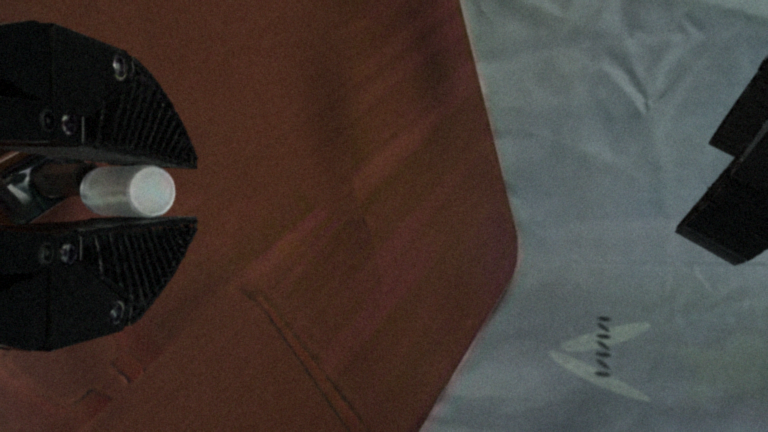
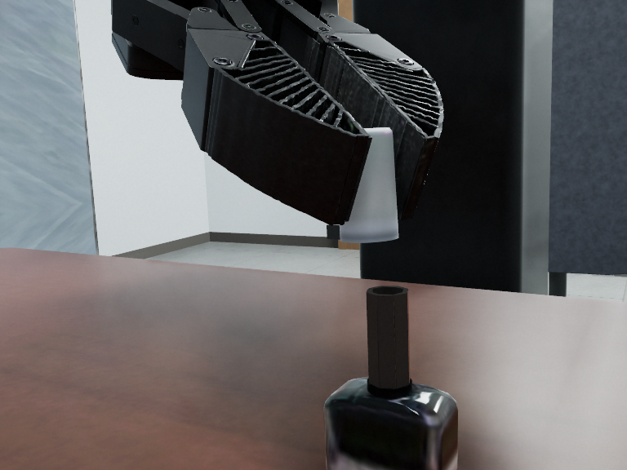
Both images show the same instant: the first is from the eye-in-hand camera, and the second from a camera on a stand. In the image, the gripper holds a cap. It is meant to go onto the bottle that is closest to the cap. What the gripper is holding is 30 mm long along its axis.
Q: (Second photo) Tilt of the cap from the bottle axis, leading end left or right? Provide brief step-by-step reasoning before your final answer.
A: Leading end at [369, 238]
20 mm back along its center line: [365, 166]
If it were straight, that would be at [367, 166]
The difference has a component of 2.1 px left
At about 3.67 px/mm, that's 2.1 / 3.67 = 0.6 mm
Its back end leans asin(0.6 / 20) = 2° that way, so its leading end points right
Answer: right

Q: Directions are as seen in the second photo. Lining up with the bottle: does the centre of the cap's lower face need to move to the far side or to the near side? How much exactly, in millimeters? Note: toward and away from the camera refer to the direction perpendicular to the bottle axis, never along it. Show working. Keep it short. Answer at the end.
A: The second photo: leading end at [369, 238], bottle at [387, 290]
The first photo: leading end at [105, 191], bottle at [88, 179]
Let g be the gap along the axis, d the offset away from the second photo's camera, and s the offset to the right in the second photo
s ≈ -4.6 mm
In the second photo it looks 14.4 mm out along the axis: 0.97 g + 0.24 d = 14.4
In the first photo it looks 4.7 mm out along the axis: 0.45 g - 0.72 d + 0.53 s = 4.7
Solving: g = 15.0 mm, d = -0.6 mm
Answer: far side, 0.6 mm

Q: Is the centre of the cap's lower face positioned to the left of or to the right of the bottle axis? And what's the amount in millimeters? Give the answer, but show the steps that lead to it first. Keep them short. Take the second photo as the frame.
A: Leading end at [369, 238], bottle at [387, 290]
Gap along the axis ≈ 15.0 mm
Pushed straight on, it lands at [370, 291]
Its miss has a component of 16.4 px left
Scale that way ≈ 3.57 px/mm
Offset = 16.4 / 3.57 = 4.6 mm
Answer: left, 4.6 mm
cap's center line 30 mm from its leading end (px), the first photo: [153, 191]
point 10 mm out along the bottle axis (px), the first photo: [103, 179]
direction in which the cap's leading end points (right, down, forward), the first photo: [-0.78, -0.03, 0.63]
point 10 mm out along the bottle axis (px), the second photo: [386, 255]
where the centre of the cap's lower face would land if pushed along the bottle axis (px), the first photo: [82, 191]

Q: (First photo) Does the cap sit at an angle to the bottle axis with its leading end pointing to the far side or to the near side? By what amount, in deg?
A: far side, 3°

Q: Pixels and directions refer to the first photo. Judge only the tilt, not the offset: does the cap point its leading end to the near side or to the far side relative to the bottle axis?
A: far side
